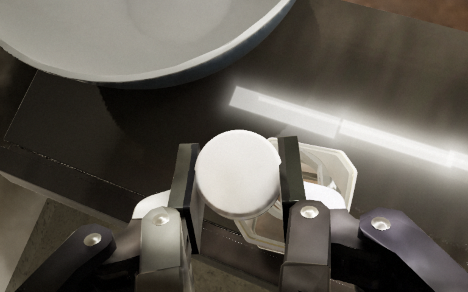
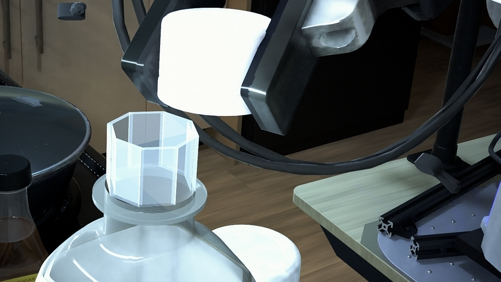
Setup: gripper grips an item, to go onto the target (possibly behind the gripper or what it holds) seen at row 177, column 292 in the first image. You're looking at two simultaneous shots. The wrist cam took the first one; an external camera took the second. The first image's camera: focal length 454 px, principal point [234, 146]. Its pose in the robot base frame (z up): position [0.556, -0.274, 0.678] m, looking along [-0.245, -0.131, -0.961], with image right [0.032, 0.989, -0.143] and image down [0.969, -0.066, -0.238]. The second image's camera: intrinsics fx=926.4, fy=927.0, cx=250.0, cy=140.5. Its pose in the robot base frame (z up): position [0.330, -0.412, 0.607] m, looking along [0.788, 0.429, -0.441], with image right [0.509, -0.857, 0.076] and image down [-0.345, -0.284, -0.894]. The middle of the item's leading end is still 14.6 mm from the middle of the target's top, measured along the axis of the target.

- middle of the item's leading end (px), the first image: [241, 179]
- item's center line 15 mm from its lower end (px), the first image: [238, 175]
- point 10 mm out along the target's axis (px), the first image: [291, 173]
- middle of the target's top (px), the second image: [152, 129]
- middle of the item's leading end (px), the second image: [216, 97]
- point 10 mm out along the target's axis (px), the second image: [153, 96]
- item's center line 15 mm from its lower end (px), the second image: [219, 43]
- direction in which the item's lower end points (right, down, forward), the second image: [-0.07, 0.94, 0.35]
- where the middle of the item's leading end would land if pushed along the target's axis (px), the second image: [213, 146]
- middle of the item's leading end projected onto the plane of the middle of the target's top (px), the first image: [246, 185]
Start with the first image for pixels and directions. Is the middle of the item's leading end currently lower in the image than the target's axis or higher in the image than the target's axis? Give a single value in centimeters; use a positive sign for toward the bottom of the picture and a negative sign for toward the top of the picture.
0.28
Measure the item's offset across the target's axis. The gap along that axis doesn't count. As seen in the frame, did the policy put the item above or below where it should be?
Below
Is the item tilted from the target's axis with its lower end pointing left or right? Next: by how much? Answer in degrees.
4° left
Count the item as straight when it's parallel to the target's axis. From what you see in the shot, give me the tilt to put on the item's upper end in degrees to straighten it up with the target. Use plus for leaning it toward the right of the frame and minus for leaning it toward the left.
-4°
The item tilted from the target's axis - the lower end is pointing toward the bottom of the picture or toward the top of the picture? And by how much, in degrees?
5° up
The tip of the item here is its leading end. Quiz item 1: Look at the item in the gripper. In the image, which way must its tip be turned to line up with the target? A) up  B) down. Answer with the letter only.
B
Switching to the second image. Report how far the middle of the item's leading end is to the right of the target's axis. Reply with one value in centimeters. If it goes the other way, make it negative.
1.72
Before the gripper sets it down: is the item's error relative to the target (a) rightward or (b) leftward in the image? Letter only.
a
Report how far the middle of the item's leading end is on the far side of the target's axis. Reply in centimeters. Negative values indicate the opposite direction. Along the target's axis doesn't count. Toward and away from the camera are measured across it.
-0.87
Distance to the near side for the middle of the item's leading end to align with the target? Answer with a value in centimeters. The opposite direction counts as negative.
-0.87
